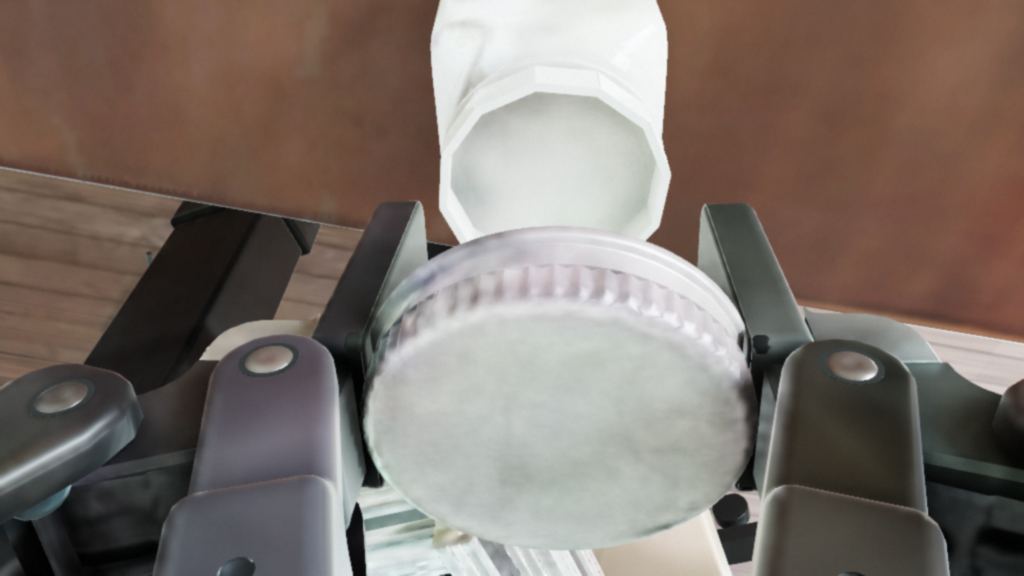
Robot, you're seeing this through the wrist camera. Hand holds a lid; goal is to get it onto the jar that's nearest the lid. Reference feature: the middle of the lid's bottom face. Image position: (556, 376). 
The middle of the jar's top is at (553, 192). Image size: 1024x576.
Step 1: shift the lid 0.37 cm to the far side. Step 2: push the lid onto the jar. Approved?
Not yet. Tilt the lid's rear end 4° to the near side, pivoting on its leading end. Then make that move, and slide it straight on.

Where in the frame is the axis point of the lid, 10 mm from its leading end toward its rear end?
(556, 444)

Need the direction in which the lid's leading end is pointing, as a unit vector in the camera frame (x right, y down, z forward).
[0.04, -0.66, 0.75]

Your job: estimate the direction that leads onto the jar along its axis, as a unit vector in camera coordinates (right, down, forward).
[0.02, -0.61, 0.80]

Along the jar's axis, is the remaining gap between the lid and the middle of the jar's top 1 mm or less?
No

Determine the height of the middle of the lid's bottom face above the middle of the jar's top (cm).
4.81 cm

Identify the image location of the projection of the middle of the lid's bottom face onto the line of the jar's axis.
(561, 399)

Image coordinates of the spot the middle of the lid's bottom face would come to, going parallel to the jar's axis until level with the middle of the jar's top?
(549, 172)
